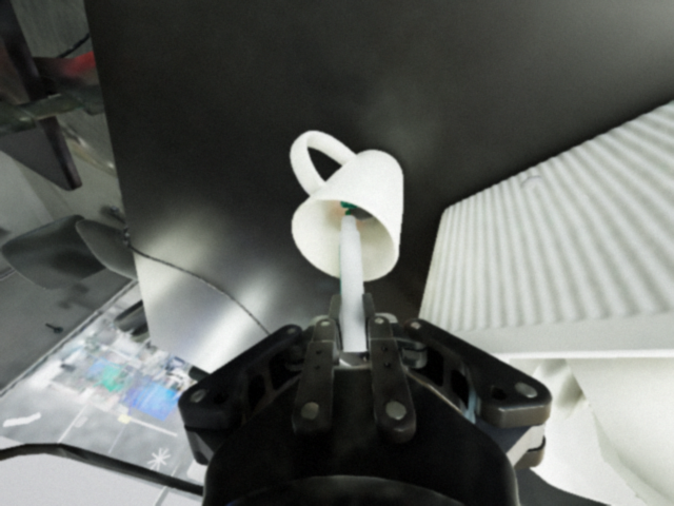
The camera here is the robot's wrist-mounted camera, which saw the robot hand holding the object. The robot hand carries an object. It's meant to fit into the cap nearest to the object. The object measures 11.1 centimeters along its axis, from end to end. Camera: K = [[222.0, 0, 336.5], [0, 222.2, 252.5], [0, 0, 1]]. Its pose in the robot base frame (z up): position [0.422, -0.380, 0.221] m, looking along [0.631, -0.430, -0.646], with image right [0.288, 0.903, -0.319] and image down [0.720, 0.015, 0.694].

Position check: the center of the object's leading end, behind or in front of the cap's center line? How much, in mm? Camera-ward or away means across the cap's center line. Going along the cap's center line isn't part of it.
Unclear from this view: probably between 9.0 mm in front and 6.0 mm behind. I'd look again from closer, or from another side.
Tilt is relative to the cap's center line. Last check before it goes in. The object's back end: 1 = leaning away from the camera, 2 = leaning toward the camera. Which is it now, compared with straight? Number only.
2
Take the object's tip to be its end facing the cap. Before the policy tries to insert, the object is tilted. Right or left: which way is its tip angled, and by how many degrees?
Left, 4 degrees
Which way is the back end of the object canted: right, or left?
It's canted right.
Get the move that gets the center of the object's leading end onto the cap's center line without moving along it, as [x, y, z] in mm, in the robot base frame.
[-2.4, 3.4, 2.3]
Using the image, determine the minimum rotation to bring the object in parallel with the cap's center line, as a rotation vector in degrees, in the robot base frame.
[7, 12, -7]
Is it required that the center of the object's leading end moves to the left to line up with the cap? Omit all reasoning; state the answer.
no
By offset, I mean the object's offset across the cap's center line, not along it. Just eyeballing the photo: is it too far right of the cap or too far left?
It's too far left.
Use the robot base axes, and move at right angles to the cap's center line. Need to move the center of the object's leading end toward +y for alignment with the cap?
yes
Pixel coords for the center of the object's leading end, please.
(347, 210)
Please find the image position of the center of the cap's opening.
(350, 206)
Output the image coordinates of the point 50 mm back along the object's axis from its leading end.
(350, 266)
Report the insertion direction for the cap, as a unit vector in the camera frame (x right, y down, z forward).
[0.04, -1.00, 0.04]
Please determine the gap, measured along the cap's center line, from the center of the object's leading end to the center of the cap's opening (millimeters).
2.8 mm
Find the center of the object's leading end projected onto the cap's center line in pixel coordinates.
(350, 209)
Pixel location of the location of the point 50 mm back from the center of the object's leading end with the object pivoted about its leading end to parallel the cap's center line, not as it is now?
(345, 268)
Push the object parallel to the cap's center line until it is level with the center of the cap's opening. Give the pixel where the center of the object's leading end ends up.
(348, 207)
